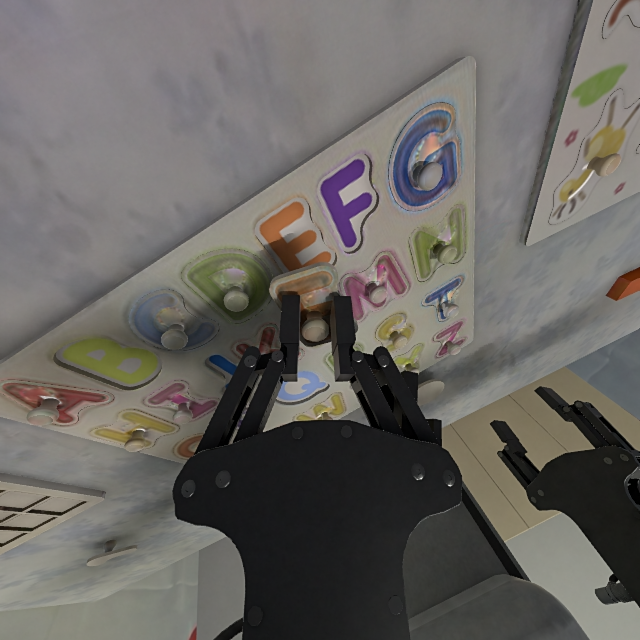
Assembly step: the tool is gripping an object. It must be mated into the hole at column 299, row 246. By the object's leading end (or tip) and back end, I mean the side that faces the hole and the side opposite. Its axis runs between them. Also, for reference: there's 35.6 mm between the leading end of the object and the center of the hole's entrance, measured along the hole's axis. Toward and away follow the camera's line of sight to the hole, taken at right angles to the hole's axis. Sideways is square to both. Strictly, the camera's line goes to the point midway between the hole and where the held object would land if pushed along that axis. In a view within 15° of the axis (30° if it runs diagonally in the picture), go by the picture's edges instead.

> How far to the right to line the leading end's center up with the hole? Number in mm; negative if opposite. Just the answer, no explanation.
7.8
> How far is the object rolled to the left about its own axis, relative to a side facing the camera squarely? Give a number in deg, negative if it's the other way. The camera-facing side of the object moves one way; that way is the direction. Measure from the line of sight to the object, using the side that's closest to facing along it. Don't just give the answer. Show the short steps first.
Across its leading end, its midline runs from [287, 316] to [347, 297]
Square to the camera, that would run from [284, 309] to [349, 305]
So it's rolled about 18° to the left
Final answer: 18
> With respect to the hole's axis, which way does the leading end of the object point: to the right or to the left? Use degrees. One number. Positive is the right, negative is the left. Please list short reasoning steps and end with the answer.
Leading end at [317, 307]
10 mm back along its center line: [317, 322]
If it were straight, that would be at [323, 320]
The difference has a component of 6.0 px to the left
At about 2.24 px/mm, that's 6.0 / 2.24 = 2.7 mm
Its back end leans asin(2.7 / 10) = 16° that way, so its leading end points to the right
Final answer: 16
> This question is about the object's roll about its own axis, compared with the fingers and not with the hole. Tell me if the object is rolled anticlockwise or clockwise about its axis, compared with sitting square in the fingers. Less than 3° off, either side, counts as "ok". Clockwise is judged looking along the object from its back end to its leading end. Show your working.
Across its leading end, its midline runs from [287, 316] to [347, 297]
Square in the fingers, that would run from [284, 307] to [348, 307]
So it's rolled about 23° anticlockwise
Final answer: Anticlockwise
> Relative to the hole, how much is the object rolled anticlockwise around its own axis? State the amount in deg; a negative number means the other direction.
-8
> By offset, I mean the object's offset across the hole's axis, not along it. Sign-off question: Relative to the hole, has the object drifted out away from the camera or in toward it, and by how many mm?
Out away from the camera, 13.0 mm
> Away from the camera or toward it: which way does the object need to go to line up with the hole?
toward
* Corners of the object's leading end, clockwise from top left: [264, 280], [332, 256], [359, 329], [305, 345]
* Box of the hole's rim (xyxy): [248, 189, 340, 291]
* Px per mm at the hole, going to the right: 1.9
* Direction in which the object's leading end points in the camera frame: [-0.05, -0.69, 0.73]
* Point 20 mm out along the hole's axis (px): [310, 263]
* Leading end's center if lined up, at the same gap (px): [320, 279]
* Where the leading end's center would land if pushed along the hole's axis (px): [298, 272]
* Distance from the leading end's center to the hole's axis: 15.2 mm
